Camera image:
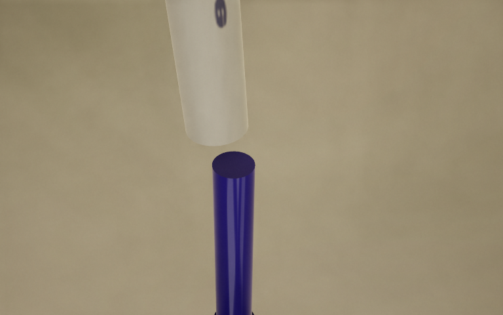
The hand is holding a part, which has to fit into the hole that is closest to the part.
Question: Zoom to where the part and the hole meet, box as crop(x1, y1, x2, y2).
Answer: crop(120, 75, 360, 315)
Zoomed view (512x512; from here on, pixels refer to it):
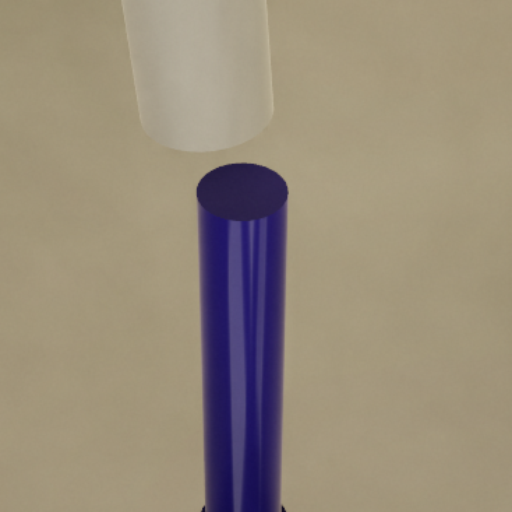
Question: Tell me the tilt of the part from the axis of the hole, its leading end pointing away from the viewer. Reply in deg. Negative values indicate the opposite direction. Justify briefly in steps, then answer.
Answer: Leading end at [242, 191]
30 mm back along its center line: [243, 477]
If it were straight, that would be at [269, 478]
The difference has a component of 3.7 px away from the viewer
At about 10.13 px/mm, that's 3.7 / 10.13 = 0.4 mm
Its tail end leans asin(0.4 / 30) = 1° that way, so its leading end points toward the viewer
Answer: -1
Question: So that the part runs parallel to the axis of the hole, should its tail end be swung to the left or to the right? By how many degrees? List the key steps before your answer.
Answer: Leading end at [242, 191]
30 mm back along its center line: [243, 477]
If it were straight, that would be at [269, 478]
The difference has a component of 25.8 px to the left
At about 12.28 px/mm, that's 25.8 / 12.28 = 2.1 mm
Its tail end leans asin(2.1 / 30) = 4° that way, so its leading end points to the right
Answer: right, 4 degrees
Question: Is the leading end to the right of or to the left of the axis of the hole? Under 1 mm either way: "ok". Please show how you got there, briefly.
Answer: Leading end at [242, 191], hole at [207, 111]
Gap along the axis ≈ 6.5 mm
Pushed straight in, it lands at [234, 108]
Its miss has a component of 27.7 px to the right
Scale that way ≈ 16.29 px/mm
Offset = 27.7 / 16.29 = 1.7 mm
Answer: right
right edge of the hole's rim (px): [262, 106]
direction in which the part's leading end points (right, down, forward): [0.02, -0.78, -0.62]
